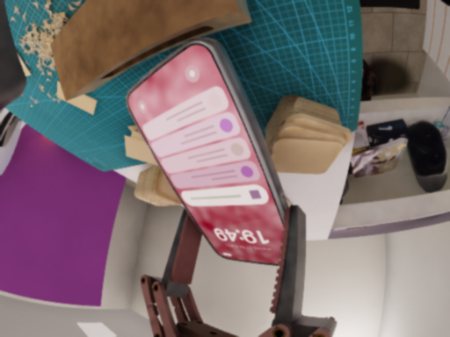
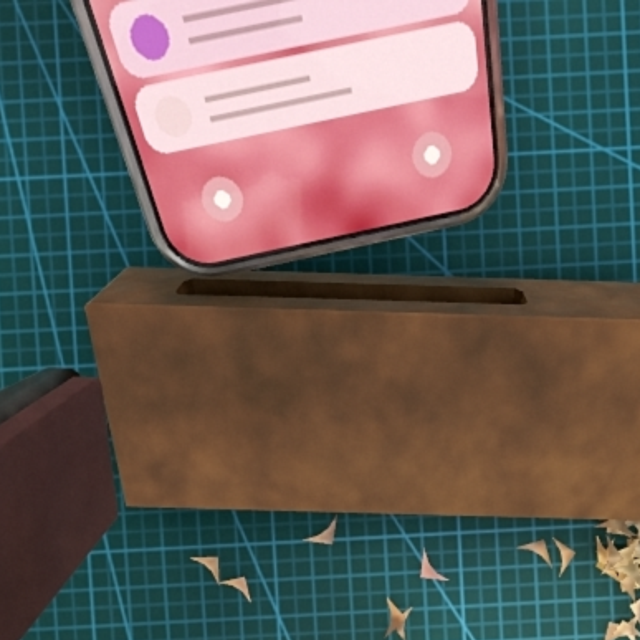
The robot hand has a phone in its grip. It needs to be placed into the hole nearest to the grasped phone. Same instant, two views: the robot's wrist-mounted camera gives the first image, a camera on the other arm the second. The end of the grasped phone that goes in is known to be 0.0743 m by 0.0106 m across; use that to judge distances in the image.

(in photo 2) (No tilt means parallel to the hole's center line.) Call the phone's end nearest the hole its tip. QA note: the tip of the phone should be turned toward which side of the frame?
Left
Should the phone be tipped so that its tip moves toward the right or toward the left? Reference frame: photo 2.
Its tip should move toward the left.
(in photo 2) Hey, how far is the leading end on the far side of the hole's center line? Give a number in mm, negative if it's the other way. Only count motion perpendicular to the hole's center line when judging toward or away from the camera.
3
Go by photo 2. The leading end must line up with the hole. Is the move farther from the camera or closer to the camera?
closer
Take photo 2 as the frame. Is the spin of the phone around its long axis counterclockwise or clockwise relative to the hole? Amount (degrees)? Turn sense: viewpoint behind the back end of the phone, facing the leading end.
counterclockwise, 9.8°
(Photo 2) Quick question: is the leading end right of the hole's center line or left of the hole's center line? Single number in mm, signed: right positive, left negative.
-3
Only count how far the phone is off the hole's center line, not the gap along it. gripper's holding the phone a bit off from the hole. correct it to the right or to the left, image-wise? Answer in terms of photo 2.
to the right
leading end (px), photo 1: (158,66)
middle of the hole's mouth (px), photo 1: (146,54)
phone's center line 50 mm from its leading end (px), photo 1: (198,147)
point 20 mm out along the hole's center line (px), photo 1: (157,88)
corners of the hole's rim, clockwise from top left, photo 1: (99,79), (206,25), (215,28), (112,76)
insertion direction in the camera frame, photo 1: [-0.24, -0.86, -0.46]
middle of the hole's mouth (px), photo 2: (352,291)
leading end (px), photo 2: (339,247)
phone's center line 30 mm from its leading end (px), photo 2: (307,87)
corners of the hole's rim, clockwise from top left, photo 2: (186,278), (521,288), (528,304), (173,294)
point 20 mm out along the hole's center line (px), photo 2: (352,192)
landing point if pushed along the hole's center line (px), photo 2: (339,287)
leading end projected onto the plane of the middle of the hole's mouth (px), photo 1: (153,51)
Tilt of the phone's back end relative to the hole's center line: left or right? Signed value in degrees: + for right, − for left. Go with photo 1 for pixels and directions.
8.1
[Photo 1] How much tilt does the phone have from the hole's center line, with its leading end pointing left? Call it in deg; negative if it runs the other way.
8.1
